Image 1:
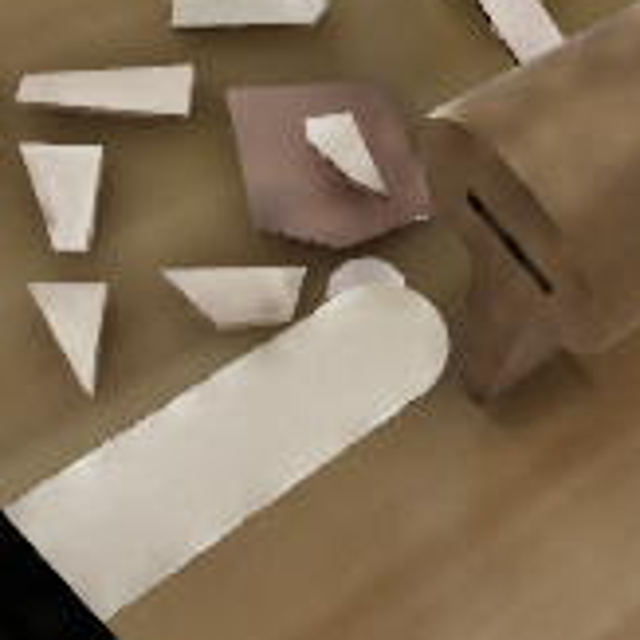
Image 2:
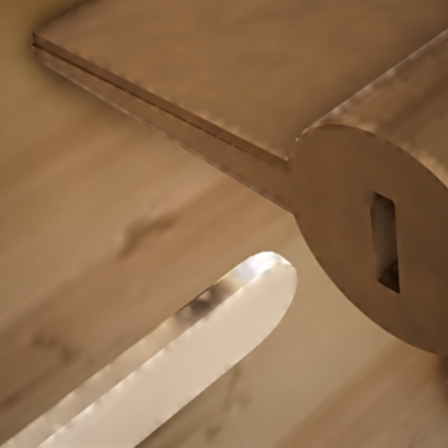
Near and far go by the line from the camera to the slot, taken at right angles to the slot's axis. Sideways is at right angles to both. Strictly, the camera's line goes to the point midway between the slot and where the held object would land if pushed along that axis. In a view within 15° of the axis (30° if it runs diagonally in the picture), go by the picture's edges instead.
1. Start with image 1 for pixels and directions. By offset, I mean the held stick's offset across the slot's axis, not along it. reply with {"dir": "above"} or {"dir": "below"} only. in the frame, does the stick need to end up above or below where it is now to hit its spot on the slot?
{"dir": "above"}
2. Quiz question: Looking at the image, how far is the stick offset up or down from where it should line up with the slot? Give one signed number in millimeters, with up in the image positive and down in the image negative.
-1 mm
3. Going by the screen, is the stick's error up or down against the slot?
The error is down on the screen.
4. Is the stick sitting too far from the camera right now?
Yes
